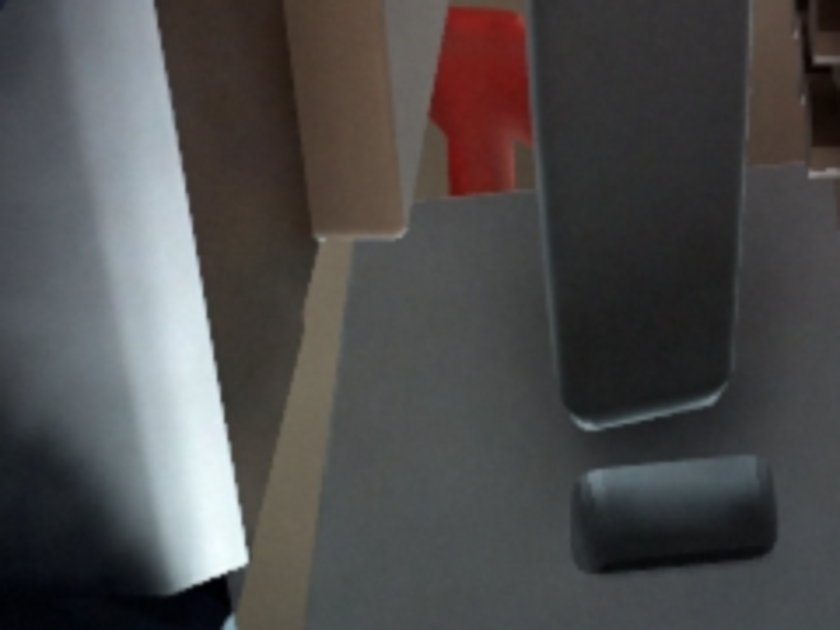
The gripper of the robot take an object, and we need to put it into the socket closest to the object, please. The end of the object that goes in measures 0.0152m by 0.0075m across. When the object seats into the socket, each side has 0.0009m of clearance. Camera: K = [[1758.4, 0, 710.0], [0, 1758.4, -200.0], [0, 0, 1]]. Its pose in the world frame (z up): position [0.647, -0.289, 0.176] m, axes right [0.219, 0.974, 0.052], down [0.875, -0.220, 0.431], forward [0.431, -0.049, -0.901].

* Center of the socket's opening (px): [673, 513]
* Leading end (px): [643, 388]
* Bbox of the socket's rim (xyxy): [569, 452, 781, 577]
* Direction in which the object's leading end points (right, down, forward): [-0.02, 0.79, 0.62]
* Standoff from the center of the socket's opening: 2.7 mm
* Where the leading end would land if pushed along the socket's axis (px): [646, 406]

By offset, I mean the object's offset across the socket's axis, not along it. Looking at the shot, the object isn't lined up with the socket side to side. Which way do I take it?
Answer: Right

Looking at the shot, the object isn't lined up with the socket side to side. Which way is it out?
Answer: Left

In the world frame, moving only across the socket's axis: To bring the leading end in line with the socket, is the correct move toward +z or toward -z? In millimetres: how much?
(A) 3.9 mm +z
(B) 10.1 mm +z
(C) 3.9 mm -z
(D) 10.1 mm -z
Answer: B

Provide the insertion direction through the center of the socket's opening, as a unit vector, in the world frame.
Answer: [0.97, -0.12, -0.20]

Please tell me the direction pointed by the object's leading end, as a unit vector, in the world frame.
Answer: [0.95, -0.22, -0.22]

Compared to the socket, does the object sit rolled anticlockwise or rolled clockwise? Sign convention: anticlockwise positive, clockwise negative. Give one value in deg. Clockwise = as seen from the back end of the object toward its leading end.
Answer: 10

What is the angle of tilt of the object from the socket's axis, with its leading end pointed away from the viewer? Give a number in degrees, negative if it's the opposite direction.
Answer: 2

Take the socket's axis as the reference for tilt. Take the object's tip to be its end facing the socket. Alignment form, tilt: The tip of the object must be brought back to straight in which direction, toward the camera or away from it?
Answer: The tip must be brought back 2° toward the camera.

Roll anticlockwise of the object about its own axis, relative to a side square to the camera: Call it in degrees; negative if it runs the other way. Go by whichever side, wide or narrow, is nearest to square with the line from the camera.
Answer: 11

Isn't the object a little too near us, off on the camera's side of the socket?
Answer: No

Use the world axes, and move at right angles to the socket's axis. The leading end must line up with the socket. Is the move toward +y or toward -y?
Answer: +y

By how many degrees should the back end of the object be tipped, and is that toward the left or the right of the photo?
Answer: 5°, toward the left.
